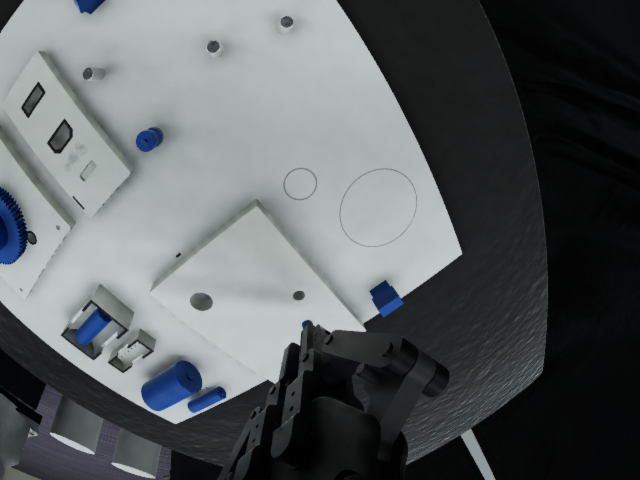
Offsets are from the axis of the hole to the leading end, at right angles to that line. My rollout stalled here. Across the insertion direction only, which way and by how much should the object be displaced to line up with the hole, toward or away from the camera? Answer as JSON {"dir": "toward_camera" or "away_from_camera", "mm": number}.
{"dir": "toward_camera", "mm": 10.0}
